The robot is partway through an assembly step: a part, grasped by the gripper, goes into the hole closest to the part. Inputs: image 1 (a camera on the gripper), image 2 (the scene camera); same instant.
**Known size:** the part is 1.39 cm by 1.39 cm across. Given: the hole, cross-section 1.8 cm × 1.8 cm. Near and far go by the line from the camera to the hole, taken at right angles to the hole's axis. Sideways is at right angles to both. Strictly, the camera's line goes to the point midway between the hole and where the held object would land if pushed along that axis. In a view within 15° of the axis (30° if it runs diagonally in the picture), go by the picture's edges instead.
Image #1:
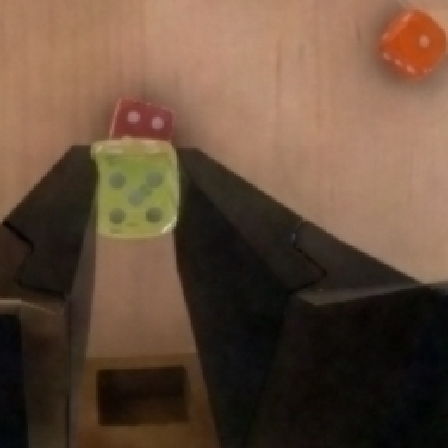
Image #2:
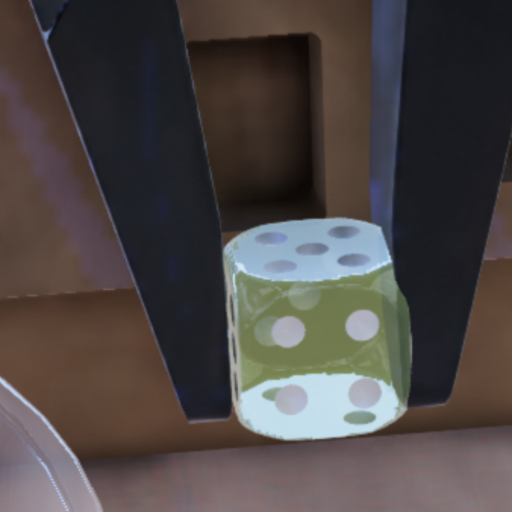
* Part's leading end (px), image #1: [132, 224]
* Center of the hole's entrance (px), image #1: [144, 394]
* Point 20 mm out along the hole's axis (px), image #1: [145, 307]
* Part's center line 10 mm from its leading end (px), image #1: [132, 168]
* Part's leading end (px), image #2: [304, 294]
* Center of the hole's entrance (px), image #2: [223, 136]
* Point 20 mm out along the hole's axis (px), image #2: [253, 207]
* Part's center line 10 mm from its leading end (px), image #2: [320, 343]
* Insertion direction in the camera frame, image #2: [-0.08, -0.36, 0.93]
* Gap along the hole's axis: 35.1 mm
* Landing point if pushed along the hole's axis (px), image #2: [248, 163]
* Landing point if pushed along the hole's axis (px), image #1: [132, 386]

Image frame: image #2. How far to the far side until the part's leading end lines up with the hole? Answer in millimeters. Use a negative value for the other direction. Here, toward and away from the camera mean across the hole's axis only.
-3.2

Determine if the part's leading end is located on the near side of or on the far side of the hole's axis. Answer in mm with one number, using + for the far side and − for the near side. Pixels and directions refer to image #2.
3.2

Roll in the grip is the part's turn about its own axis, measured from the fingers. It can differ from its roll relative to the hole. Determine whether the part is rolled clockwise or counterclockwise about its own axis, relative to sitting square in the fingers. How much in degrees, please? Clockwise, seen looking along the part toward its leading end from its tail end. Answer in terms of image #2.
1 degree clockwise

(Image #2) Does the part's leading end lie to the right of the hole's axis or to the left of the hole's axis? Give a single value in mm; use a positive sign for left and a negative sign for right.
-1.1

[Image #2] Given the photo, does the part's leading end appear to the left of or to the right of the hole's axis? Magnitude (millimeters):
1.1 mm right

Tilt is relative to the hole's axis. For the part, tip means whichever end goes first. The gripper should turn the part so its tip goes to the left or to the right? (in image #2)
So the tip goes to the left.

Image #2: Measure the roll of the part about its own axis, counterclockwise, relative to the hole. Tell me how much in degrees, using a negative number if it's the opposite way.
1

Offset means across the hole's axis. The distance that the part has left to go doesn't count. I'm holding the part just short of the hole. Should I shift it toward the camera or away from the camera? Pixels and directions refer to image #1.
I should shift it toward the camera.

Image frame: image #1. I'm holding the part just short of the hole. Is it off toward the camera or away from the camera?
It's off away from the camera.

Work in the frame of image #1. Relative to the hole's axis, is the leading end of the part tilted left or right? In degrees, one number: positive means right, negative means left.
-1
